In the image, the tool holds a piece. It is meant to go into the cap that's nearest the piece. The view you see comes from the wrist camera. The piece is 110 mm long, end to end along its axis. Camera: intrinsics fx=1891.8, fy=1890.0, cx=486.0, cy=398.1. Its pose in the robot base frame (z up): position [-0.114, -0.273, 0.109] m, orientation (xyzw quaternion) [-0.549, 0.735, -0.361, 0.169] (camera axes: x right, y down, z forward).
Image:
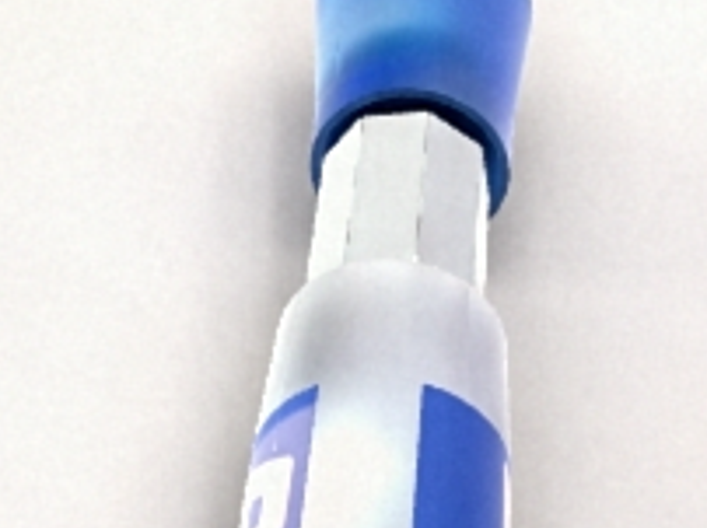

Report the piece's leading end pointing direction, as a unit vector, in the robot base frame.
[0.93, -0.37, 0.02]

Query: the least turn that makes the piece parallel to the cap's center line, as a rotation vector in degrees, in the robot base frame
[0, 1, 0]

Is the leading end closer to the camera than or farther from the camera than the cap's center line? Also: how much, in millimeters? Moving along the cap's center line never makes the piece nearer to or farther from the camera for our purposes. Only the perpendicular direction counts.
1.6 mm closer

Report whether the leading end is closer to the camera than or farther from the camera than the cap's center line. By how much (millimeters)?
1.6 mm closer
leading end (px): (407, 178)
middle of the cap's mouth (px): (409, 172)
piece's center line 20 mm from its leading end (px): (390, 356)
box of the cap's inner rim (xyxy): [319, 96, 500, 242]
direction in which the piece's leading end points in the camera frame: [0.03, -0.70, 0.71]
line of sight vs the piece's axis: 38°
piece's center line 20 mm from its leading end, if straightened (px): (390, 352)
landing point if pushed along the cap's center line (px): (409, 156)
